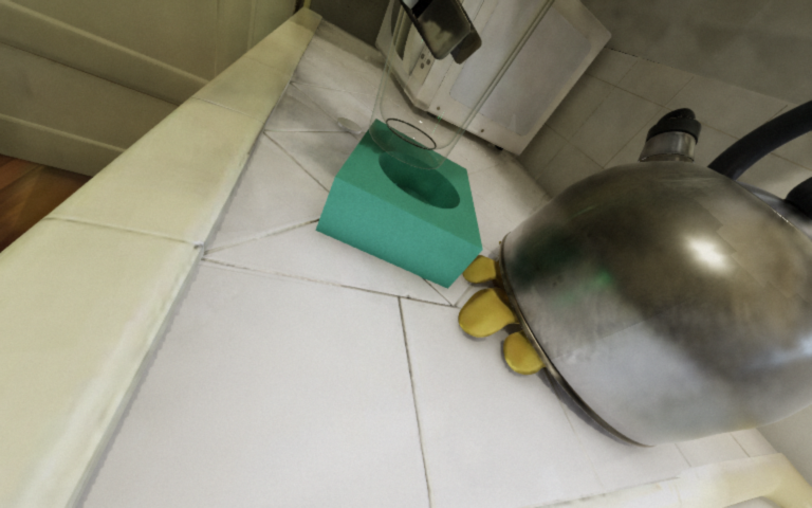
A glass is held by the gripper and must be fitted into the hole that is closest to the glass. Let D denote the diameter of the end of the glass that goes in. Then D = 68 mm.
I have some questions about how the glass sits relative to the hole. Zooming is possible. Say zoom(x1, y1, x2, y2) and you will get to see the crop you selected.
zoom(190, 0, 550, 360)
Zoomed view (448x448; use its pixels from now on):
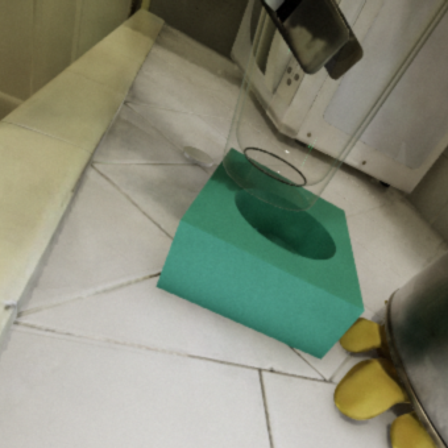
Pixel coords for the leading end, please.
[267, 185]
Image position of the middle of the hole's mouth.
[287, 222]
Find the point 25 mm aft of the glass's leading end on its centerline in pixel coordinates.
[285, 147]
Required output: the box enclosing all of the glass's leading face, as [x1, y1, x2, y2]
[222, 159, 309, 212]
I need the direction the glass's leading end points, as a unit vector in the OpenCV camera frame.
[-0.43, 0.69, 0.59]
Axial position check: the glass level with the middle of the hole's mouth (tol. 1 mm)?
no
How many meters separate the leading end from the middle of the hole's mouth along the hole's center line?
0.0079 m
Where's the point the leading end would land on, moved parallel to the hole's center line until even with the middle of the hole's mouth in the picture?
[261, 195]
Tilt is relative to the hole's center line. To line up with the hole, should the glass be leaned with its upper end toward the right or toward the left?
Its upper end should be leaned toward the right.
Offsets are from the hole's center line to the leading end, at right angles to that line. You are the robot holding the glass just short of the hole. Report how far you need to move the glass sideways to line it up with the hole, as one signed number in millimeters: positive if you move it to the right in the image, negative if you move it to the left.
+22.2 mm
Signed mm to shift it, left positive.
-22.2 mm
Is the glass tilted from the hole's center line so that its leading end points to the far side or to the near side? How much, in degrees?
0°
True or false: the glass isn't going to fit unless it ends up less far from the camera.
True
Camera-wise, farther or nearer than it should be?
Farther
